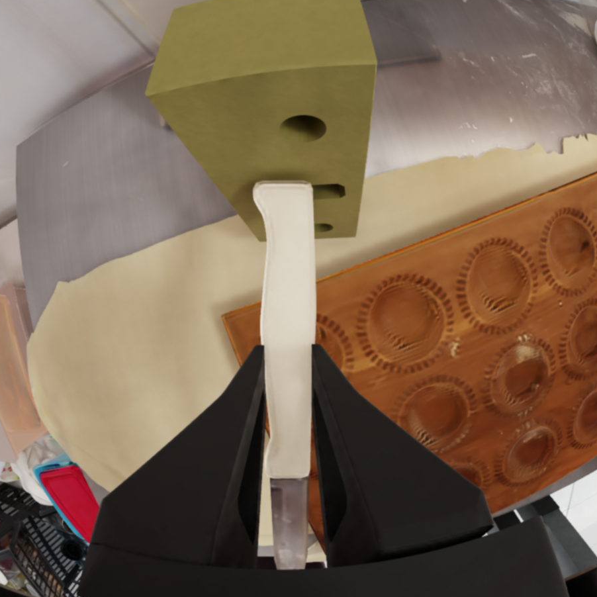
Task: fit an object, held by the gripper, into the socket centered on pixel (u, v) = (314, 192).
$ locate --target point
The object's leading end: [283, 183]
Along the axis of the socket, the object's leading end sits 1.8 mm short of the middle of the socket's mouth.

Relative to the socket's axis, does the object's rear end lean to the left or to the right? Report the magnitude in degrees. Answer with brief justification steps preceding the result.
Leading end at [283, 183]
50 mm back along its center line: [284, 326]
If it were straight, that would be at [284, 327]
The difference has a component of 1.6 px to the left
At about 3.06 px/mm, that's 1.6 / 3.06 = 0.5 mm
Its rear end leans asin(0.5 / 50) = 1° that way, so its leading end points to the right
So: 1° left
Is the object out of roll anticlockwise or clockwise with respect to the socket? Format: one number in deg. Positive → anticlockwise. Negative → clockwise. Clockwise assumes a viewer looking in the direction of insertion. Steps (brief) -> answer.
Across its leading end, its midline runs from [256, 183] to [311, 183]
Matched to the socket, that would run from [256, 184] to [311, 181]
So it's rolled about 10° clockwise
So: -10
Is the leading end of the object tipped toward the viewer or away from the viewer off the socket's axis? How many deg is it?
8° toward
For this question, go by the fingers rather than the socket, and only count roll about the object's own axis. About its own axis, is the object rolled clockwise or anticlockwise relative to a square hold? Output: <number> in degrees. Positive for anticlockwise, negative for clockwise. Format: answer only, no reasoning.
-1
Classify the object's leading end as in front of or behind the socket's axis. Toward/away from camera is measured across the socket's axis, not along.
in front
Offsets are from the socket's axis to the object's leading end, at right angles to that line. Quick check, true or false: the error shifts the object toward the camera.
True
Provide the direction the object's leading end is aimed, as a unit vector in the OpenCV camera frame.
[0.00, -1.00, 0.09]
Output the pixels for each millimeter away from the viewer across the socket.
1.1
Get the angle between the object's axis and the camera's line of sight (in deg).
70
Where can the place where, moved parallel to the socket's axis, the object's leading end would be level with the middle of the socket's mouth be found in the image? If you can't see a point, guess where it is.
[283, 178]
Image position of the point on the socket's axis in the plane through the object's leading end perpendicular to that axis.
[314, 196]
